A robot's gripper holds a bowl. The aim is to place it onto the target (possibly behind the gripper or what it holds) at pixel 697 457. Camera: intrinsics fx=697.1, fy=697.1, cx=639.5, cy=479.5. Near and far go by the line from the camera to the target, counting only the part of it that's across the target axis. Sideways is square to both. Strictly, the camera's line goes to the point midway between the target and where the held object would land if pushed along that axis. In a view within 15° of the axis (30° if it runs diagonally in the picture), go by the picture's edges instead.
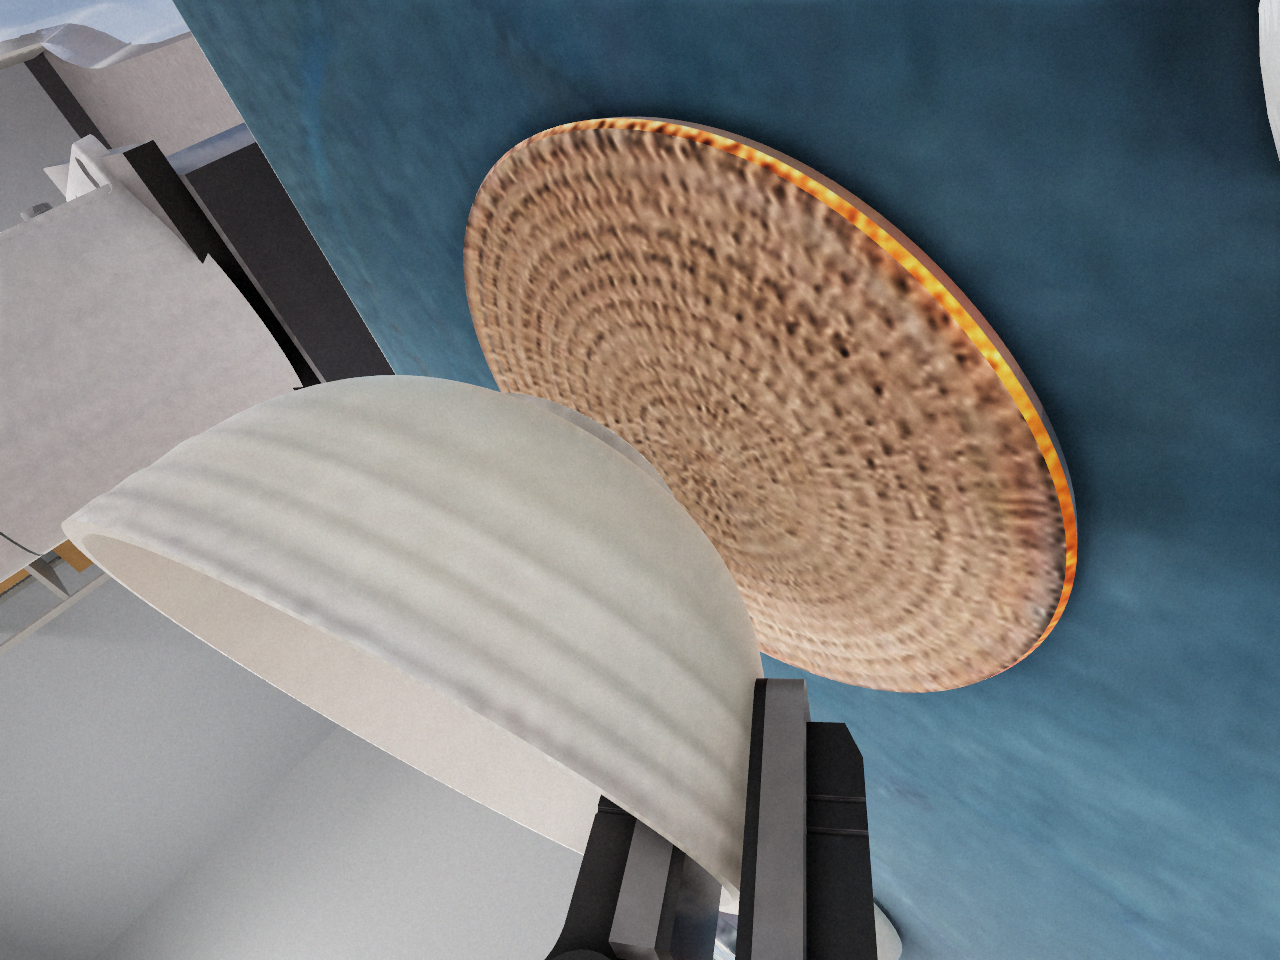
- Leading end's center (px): x=569, y=480
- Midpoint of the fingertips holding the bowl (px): x=741, y=757
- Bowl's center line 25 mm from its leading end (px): x=507, y=579
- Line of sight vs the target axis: 58°
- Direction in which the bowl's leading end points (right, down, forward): [0.42, -0.75, 0.51]
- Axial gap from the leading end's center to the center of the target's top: 30.7 mm
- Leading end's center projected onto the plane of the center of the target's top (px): x=660, y=396

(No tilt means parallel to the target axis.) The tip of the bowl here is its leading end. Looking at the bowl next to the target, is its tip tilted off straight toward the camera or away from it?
Its tip is tilted off away from the camera.

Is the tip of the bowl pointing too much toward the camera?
No

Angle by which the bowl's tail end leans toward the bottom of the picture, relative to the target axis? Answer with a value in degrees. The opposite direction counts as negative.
14

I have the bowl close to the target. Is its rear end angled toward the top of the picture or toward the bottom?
Bottom
